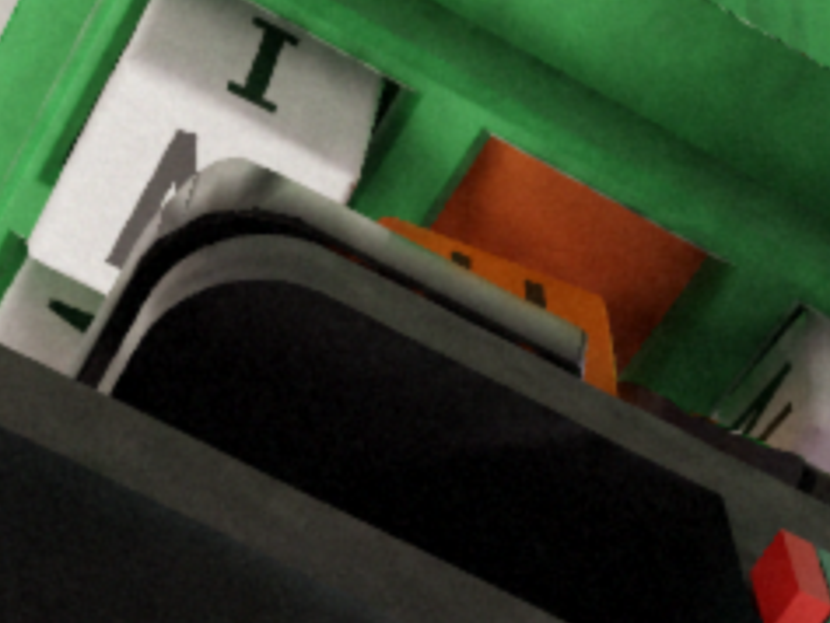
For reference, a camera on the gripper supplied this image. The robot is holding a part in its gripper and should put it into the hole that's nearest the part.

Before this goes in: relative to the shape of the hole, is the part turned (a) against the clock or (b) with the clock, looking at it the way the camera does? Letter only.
a

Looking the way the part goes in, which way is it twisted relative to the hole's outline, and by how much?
Counterclockwise, 7°

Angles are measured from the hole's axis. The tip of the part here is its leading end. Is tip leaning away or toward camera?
away

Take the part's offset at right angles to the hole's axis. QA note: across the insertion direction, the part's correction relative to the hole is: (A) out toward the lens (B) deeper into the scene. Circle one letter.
A

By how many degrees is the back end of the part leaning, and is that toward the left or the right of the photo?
5°, toward the right.

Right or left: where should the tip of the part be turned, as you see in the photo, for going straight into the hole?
right

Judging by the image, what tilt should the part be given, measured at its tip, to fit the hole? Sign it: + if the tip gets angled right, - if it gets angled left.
5°

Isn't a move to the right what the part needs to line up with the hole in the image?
Yes

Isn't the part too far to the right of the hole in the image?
No
